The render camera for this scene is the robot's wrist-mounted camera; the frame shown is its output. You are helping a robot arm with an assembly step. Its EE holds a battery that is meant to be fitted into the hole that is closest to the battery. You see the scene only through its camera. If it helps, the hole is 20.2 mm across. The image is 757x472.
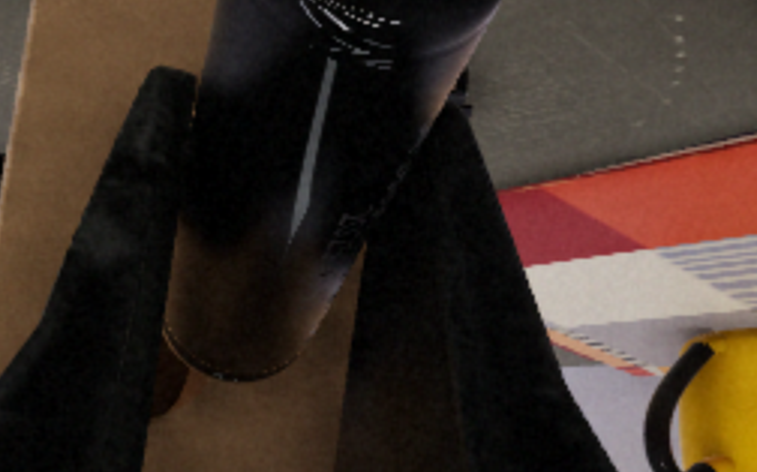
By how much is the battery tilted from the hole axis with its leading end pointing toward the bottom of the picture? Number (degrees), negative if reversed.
+10

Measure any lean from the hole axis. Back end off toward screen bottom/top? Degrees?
Toward screen top, 10°

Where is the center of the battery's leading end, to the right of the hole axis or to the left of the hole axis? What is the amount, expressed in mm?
10.3 mm right

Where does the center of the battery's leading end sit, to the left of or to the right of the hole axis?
Right

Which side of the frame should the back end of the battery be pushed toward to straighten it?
Right

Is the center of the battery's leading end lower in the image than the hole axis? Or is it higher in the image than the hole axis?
Higher

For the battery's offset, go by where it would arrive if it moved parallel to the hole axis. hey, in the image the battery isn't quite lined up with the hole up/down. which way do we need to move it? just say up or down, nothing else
down

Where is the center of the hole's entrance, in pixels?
x=140, y=331

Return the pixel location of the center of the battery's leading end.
x=234, y=311

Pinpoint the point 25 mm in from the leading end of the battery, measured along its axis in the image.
x=271, y=214

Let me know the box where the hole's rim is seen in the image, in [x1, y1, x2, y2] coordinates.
[56, 250, 220, 418]

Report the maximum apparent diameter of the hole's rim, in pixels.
170

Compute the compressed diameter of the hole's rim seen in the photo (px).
163

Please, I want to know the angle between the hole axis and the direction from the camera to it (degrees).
15

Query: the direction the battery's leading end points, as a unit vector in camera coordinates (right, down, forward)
[-0.09, 0.47, 0.88]

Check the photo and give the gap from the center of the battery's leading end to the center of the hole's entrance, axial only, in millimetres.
4.9

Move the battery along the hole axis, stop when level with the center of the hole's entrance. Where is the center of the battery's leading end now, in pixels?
x=223, y=319

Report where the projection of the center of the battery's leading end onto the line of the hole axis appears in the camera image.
x=148, y=324

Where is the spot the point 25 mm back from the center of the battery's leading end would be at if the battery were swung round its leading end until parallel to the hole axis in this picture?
x=308, y=257

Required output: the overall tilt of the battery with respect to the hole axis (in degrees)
12
